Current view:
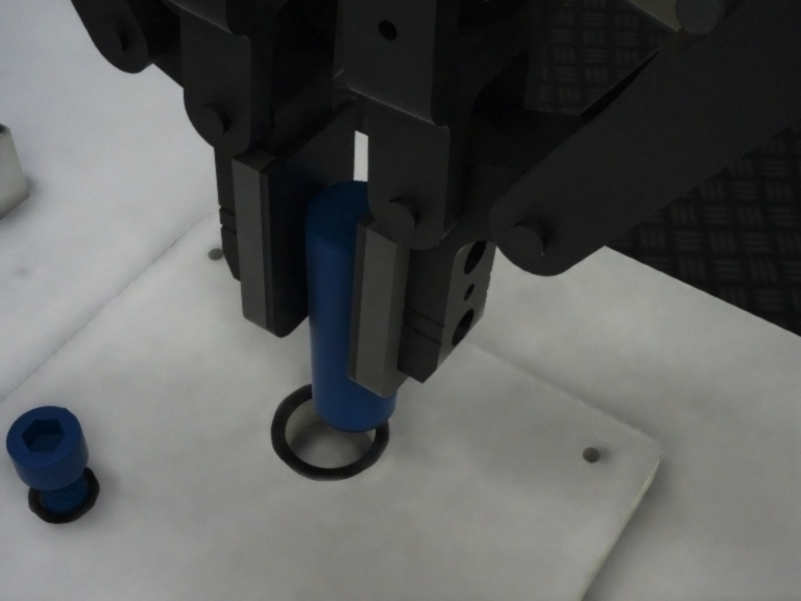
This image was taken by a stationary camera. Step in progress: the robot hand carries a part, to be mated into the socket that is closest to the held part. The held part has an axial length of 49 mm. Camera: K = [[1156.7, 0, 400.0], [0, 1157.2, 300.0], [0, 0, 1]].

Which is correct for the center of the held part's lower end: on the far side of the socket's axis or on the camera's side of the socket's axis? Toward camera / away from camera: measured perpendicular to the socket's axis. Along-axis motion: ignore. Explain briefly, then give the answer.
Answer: Leading end at (354, 399), socket at (330, 429)
Gap along the axis ≈ 7.1 mm
Pushed straight in, it lands at (354, 421)
Its miss has a component of 7.6 px away from the camera
Scale that way ≈ 4.38 px/mm
Offset = 7.6 / 4.38 = 1.7 mm
Answer: far side
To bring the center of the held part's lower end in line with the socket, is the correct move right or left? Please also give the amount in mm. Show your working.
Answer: Leading end at (354, 399), socket at (330, 429)
Gap along the axis ≈ 7.1 mm
Pushed straight in, it lands at (354, 421)
Its miss has a component of 24.7 px right
Scale that way ≈ 5.27 px/mm
Offset = 24.7 / 5.27 = 4.7 mm
Answer: left, 4.7 mm
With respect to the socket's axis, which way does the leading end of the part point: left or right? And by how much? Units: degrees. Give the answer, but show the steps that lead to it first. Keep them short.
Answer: Leading end at (354, 399)
30 mm back along its center line: (354, 294)
If it were straight, that would be at (353, 294)
The difference has a component of 1.1 px right
At about 6.03 px/mm, that's 1.1 / 6.03 = 0.2 mm
Its back end leans asin(0.2 / 30) = 0° that way
Answer: 0°
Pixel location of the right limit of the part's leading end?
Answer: (396, 398)
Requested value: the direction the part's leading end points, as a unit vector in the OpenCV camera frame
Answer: [-0.03, 0.65, 0.76]
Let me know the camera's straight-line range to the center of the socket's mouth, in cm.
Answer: 22.1 cm
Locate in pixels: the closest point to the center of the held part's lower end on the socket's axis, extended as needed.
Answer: (329, 407)
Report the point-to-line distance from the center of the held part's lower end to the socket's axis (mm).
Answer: 5.0 mm
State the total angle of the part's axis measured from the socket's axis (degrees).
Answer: 0°
